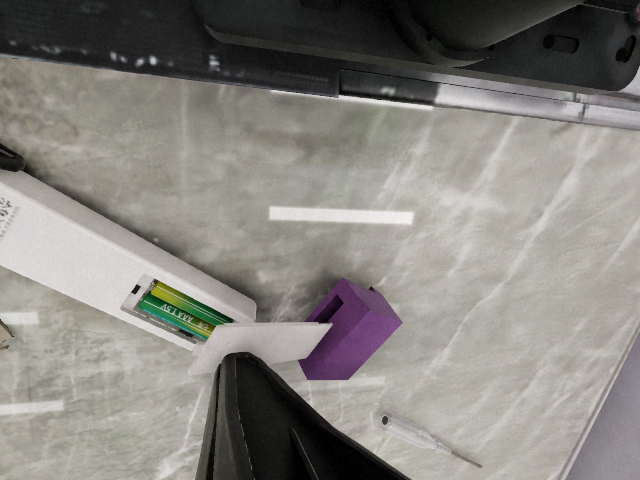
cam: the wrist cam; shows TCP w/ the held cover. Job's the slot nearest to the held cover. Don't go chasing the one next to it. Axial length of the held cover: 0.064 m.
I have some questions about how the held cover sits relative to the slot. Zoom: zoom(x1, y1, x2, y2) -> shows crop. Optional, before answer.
zoom(190, 240, 400, 450)
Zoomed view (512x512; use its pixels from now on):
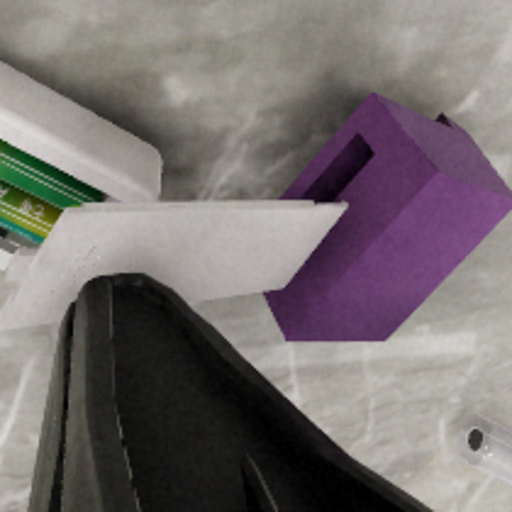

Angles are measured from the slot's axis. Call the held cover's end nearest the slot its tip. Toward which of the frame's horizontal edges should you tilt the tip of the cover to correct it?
Toward the bottom edge

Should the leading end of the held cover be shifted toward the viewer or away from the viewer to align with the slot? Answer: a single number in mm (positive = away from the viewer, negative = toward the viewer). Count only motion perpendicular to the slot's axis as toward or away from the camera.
+3

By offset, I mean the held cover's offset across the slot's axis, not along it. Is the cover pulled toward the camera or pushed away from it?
pulled
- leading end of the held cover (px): [316, 245]
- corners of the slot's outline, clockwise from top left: [358, 131], [375, 153], [291, 247], [277, 223]
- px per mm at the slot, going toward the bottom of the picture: 4.8
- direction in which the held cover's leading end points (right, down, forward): [0.65, 0.21, 0.73]
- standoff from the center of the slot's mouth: 3 mm
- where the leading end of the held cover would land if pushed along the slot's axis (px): [324, 246]
